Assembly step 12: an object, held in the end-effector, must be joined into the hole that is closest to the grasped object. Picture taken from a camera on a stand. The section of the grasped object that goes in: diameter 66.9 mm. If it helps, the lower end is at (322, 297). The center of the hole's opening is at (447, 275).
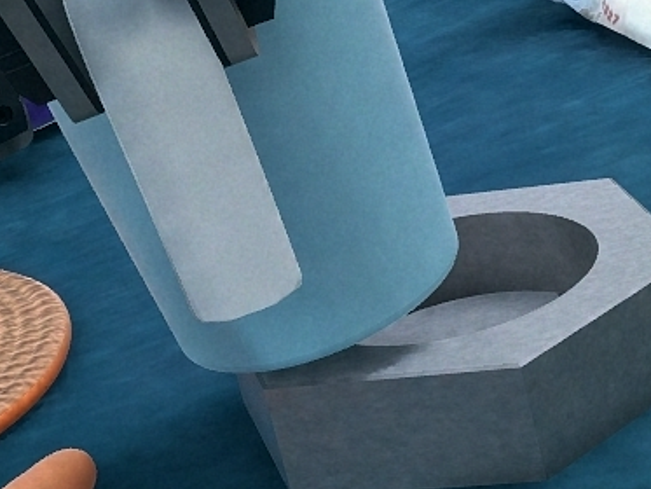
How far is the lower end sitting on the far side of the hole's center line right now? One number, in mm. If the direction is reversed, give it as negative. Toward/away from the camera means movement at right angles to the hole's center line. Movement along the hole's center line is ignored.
-10.3

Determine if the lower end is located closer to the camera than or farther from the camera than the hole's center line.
closer

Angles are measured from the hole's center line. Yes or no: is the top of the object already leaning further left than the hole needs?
yes

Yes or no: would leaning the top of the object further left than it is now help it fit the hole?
no

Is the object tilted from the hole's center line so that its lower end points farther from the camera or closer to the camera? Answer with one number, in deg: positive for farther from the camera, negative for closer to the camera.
1
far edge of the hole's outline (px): (430, 222)
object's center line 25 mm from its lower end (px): (280, 197)
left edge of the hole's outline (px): (296, 313)
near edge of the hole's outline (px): (465, 334)
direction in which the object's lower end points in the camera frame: [0.36, 0.87, 0.34]
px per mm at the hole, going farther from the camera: 1.7
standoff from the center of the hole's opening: 6.2 mm
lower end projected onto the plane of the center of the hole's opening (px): (329, 323)
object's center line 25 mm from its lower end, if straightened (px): (295, 191)
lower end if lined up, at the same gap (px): (441, 250)
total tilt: 8°
